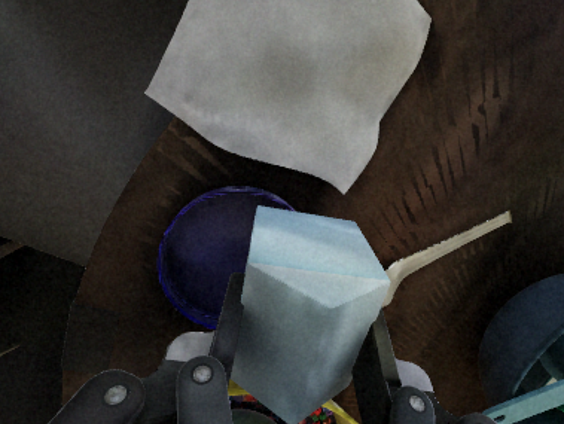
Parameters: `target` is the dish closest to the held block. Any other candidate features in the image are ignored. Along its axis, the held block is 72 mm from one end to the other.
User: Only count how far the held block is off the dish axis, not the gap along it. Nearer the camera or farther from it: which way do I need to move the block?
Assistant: Farther from it.
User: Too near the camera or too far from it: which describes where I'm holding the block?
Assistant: Too near the camera.
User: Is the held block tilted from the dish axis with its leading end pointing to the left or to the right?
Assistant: Right
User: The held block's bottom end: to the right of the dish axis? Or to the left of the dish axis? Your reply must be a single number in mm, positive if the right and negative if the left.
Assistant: 30.9
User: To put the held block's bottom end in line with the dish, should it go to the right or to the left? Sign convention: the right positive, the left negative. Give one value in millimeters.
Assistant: -30.9
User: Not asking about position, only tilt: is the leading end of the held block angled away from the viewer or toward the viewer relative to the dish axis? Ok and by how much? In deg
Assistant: Toward, 4°
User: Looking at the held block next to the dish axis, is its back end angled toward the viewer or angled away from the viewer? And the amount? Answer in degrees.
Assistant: Away, 4°
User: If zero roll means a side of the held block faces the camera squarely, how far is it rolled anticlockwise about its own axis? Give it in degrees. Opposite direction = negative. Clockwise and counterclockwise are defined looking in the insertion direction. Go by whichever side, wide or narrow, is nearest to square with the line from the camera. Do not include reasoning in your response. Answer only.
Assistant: -20
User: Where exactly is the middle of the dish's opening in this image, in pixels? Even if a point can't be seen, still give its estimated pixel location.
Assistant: (239, 267)
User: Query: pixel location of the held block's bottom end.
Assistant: (296, 258)
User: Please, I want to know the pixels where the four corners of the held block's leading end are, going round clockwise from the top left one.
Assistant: (256, 203), (355, 221), (329, 305), (240, 294)
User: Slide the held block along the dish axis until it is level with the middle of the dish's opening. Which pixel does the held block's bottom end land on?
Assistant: (288, 237)
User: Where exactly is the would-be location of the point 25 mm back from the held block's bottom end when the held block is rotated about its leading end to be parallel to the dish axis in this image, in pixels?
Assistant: (304, 283)
